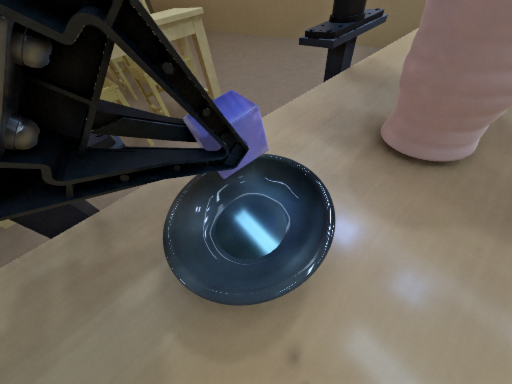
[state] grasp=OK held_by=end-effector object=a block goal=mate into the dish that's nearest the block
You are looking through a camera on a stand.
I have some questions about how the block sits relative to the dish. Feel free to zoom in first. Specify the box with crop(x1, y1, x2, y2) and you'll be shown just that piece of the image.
crop(120, 84, 420, 384)
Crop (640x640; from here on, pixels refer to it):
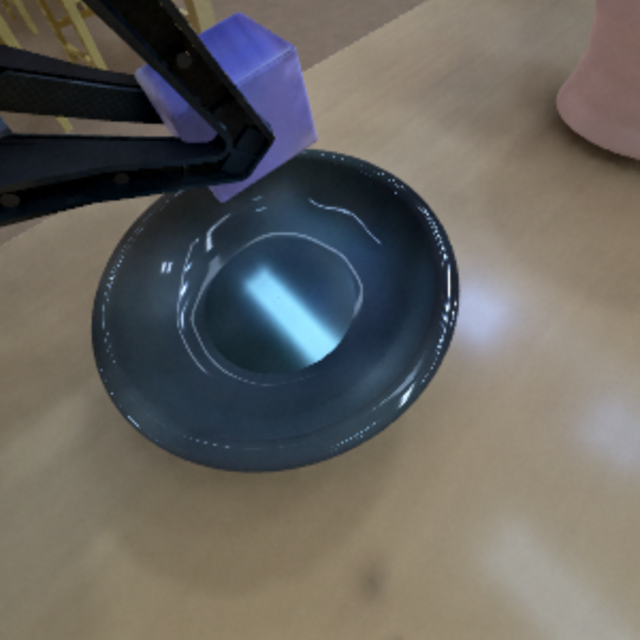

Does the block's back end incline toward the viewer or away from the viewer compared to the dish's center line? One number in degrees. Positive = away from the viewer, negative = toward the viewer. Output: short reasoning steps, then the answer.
If it were straight, the block would be seen about 53° from end-on
It's seen about 50° from end-on
Its back end leans 53 - 50 = 3° toward the viewer, so its bottom points away from the viewer
=> -3

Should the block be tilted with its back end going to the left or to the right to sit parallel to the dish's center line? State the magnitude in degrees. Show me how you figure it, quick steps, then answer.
Bottom at (248, 148)
10 mm back along its center line: (236, 121)
If it were straight, that would be at (241, 118)
The difference has a component of 4.9 px to the left
At about 3.78 px/mm, that's 4.9 / 3.78 = 1.3 mm
Its back end leans asin(1.3 / 10) = 7° that way, so its bottom points to the right
=> 7° right

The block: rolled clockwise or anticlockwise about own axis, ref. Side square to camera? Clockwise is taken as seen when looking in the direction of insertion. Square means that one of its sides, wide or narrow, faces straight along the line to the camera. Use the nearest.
anticlockwise

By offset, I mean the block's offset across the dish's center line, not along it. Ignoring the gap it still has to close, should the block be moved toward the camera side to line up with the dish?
Yes
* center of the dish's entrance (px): (266, 261)
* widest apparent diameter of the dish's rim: 332 px
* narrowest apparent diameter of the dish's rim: 275 px
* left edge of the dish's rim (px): (107, 306)
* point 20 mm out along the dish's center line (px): (251, 209)
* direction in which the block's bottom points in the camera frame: [0.24, 0.56, 0.80]
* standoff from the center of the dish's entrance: 12.3 mm
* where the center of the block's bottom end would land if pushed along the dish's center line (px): (256, 180)
